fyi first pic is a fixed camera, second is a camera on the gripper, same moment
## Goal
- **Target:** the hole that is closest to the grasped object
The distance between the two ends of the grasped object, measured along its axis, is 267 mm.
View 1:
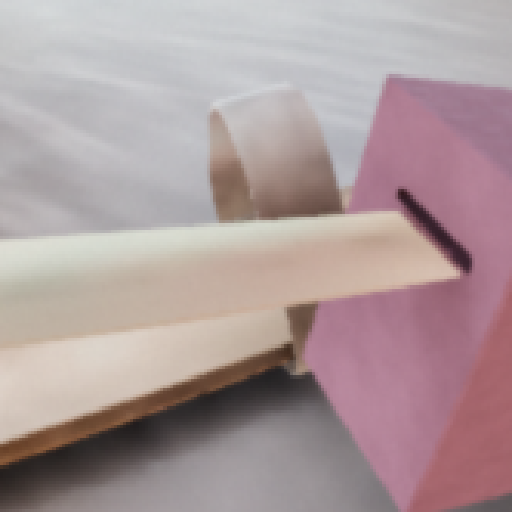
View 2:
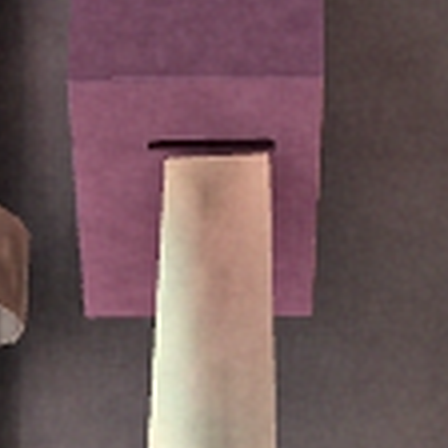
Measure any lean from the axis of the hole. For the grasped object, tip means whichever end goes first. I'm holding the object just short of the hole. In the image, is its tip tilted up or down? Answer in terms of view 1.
Up
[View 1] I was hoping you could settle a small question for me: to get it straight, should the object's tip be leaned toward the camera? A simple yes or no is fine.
No
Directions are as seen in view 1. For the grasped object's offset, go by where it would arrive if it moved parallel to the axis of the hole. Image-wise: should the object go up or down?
Up
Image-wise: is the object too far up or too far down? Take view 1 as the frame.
Too far down
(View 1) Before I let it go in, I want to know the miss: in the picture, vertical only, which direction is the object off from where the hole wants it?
Down
